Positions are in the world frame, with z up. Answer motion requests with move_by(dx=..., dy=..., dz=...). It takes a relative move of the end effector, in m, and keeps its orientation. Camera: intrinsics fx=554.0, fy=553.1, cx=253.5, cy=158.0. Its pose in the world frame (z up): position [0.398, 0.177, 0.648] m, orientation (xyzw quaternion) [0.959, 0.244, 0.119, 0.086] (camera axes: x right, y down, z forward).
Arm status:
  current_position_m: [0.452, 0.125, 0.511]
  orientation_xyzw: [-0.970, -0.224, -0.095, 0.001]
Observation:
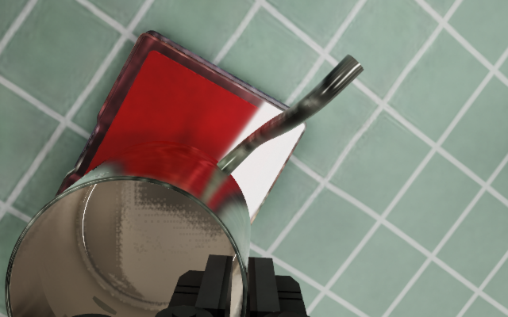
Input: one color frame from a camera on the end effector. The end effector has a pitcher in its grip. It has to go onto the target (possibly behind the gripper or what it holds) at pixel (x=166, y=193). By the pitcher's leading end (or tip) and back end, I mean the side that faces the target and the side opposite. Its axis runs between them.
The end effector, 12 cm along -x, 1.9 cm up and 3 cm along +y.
move_by(dx=-0.120, dy=0.030, dz=0.019)
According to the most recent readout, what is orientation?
[-0.970, -0.224, -0.095, 0.001]
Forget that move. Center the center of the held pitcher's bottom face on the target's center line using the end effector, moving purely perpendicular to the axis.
move_by(dx=-0.001, dy=0.006, dz=0.000)
